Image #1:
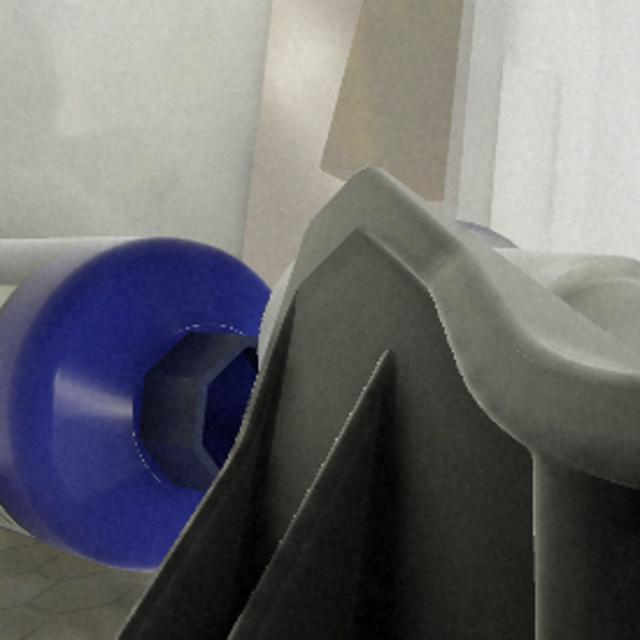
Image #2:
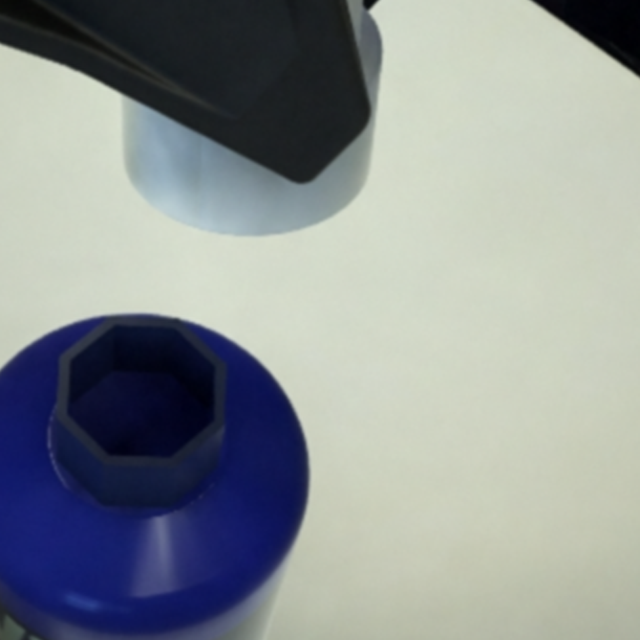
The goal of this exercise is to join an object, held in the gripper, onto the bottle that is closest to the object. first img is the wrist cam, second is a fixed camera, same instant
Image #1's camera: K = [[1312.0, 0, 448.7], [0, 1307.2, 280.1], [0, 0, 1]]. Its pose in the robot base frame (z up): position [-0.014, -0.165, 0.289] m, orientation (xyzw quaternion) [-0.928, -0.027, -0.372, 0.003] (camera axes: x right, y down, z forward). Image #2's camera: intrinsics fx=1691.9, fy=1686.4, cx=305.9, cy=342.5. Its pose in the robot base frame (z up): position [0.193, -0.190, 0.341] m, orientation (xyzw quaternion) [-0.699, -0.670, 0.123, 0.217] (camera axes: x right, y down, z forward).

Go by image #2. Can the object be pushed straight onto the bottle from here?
Not yet. Swing the object's back end 4 degrees right and 16 degrees toward the camera, pivoting on its leading end. Move the object 9.6 mm left and 13.4 mm toward the camera. Then guide it straight on.
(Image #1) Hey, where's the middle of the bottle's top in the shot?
(264, 418)
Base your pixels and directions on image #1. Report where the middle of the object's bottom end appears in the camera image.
(379, 349)
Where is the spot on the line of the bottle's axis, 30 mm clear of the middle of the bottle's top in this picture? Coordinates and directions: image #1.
(409, 441)
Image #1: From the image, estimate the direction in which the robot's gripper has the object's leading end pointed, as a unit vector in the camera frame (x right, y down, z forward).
[-0.46, -0.04, 0.89]
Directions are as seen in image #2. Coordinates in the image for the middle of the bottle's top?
(141, 390)
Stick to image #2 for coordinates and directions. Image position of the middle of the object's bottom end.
(247, 156)
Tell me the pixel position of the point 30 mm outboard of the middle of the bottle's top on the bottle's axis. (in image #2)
(150, 276)
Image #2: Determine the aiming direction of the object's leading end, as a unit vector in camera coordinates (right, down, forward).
[-0.06, 0.70, 0.71]
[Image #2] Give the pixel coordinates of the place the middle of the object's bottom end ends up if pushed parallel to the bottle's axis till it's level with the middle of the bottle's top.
(222, 311)
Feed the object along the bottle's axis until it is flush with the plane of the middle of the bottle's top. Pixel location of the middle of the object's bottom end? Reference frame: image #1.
(194, 334)
